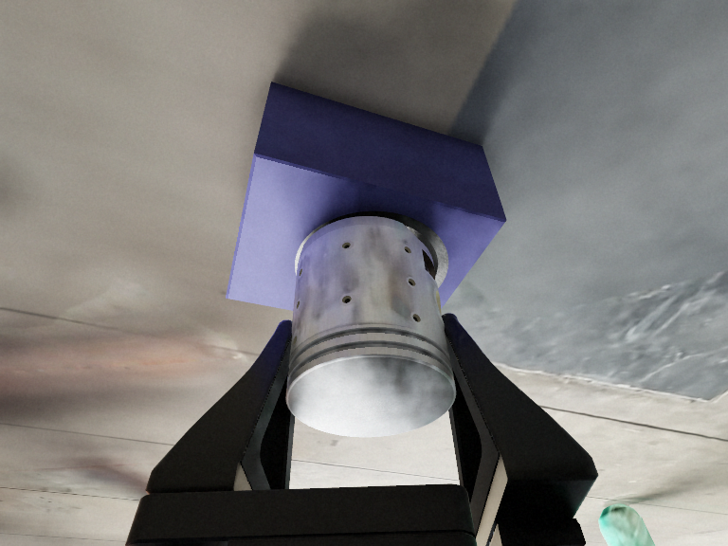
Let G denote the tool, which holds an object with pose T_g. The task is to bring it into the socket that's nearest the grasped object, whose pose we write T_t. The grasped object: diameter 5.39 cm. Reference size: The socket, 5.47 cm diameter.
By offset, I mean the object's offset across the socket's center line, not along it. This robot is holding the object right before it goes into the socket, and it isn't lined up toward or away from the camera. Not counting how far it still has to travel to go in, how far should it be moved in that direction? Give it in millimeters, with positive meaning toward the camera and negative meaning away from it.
-5.6 mm
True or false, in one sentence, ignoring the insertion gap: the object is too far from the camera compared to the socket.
False, it is not too far from the camera.
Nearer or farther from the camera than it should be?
nearer
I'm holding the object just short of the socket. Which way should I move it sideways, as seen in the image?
Right.
